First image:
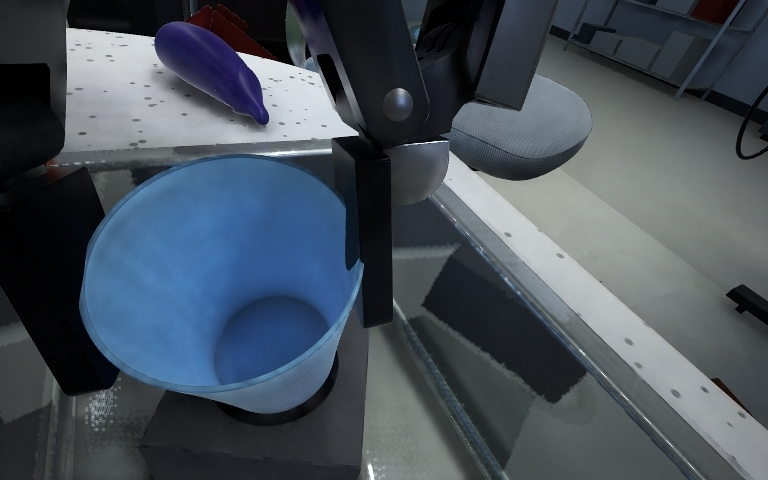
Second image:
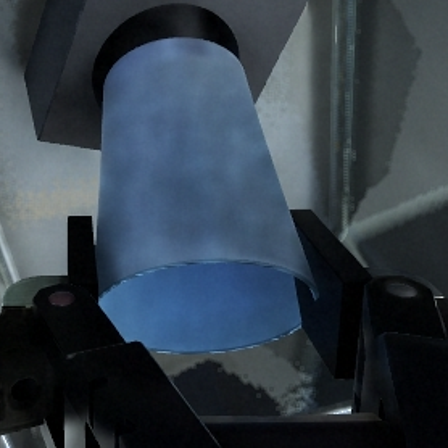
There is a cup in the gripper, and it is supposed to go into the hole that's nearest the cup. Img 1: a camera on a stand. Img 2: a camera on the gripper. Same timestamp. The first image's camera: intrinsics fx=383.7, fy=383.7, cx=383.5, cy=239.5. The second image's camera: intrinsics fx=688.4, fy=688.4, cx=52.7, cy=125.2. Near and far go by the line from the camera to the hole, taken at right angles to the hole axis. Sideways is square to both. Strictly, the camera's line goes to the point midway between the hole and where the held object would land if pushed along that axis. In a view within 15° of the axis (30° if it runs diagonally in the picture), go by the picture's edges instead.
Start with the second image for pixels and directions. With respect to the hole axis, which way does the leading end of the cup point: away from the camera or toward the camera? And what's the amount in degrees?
Toward, 11°
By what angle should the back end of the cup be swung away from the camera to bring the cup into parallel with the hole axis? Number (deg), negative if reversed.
-11
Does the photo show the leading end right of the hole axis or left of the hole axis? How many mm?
0.0 mm
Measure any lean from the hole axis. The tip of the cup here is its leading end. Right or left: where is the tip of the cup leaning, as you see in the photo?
right
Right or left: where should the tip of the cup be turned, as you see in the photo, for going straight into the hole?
left
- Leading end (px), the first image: (275, 350)
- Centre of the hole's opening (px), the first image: (275, 362)
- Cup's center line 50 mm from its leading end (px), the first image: (247, 289)
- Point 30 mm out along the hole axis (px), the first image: (276, 305)
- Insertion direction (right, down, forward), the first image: [-0.19, 0.75, 0.63]
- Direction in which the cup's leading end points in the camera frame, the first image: [-0.12, 0.51, 0.85]
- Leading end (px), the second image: (173, 85)
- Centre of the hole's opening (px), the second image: (166, 72)
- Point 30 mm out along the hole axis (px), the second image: (198, 131)
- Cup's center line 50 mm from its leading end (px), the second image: (194, 245)
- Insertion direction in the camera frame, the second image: [-0.14, -0.55, 0.82]
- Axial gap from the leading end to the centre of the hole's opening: 7.0 mm
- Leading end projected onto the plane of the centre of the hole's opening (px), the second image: (166, 72)
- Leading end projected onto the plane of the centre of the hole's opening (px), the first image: (275, 362)
